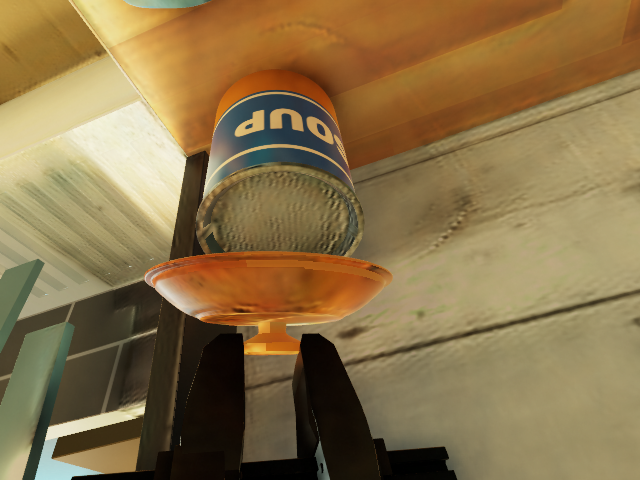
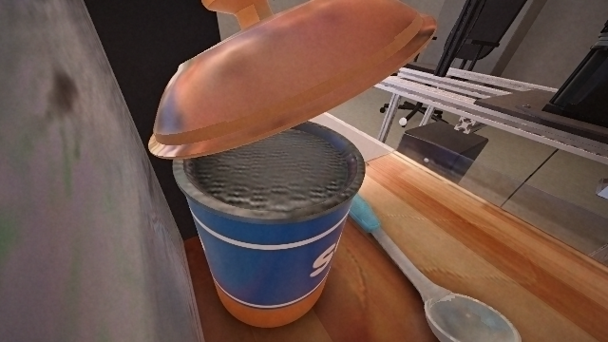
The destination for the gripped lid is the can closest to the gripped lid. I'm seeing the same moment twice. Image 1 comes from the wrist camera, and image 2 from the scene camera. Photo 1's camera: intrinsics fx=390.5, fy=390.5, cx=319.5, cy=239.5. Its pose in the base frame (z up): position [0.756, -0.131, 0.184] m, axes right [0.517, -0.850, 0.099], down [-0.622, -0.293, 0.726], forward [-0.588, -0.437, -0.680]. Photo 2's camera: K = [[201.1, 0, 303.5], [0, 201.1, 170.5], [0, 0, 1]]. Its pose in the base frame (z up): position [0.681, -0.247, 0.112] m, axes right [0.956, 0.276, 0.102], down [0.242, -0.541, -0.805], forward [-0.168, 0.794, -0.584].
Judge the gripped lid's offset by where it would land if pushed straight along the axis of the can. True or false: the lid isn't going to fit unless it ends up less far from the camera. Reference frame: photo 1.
False

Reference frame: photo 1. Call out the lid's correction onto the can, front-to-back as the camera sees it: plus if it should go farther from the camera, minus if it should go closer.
+0.9 mm

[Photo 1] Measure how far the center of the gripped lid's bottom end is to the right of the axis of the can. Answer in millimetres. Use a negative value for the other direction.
-4.1

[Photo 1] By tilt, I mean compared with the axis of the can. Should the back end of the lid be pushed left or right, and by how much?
Right, 2.5°

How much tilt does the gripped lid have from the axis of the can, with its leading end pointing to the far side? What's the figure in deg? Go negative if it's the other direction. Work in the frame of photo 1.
-26.2
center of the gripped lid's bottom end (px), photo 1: (273, 282)
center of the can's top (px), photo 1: (282, 234)
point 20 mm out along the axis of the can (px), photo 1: (284, 272)
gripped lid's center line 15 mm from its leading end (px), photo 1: (272, 325)
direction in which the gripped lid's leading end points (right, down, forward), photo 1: [-0.02, -0.96, 0.30]
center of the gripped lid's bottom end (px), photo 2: (279, 74)
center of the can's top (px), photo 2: (275, 148)
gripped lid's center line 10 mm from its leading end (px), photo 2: (264, 39)
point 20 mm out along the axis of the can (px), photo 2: (277, 93)
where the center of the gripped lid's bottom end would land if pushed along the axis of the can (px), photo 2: (277, 143)
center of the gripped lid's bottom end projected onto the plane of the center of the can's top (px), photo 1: (271, 232)
